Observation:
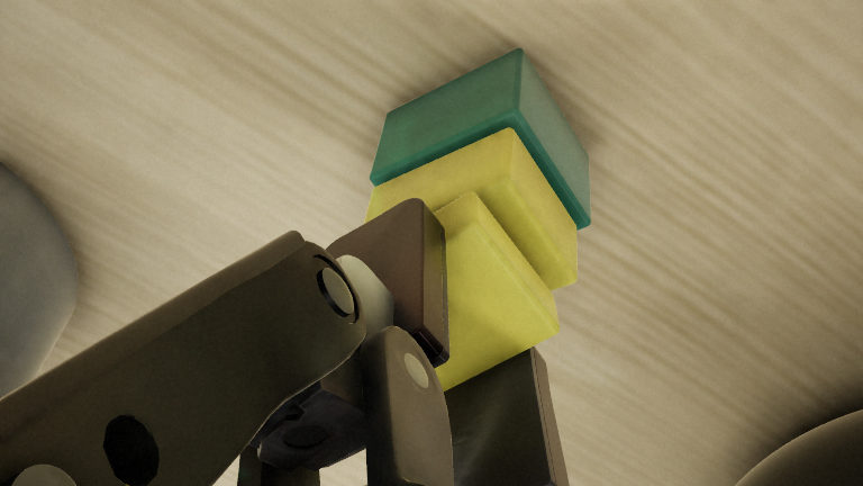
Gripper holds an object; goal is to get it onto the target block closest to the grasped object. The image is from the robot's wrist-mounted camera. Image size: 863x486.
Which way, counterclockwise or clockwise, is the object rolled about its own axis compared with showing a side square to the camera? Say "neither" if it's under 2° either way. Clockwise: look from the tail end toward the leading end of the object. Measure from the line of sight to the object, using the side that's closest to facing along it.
counterclockwise
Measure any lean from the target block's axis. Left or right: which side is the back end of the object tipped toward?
Right
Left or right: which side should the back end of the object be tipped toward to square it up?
Left
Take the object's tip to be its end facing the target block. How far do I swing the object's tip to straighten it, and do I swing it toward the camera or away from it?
8°, toward the camera
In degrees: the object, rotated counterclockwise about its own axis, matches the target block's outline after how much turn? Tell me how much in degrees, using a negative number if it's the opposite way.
-2
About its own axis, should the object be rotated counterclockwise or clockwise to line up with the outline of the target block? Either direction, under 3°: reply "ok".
ok
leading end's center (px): [440, 285]
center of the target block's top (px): [468, 263]
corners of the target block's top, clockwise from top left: [355, 241], [507, 177], [580, 284], [434, 335]
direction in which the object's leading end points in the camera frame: [-0.01, -0.55, 0.83]
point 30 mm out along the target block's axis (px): [452, 387]
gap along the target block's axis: 6.8 mm
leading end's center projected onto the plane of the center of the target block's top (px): [443, 260]
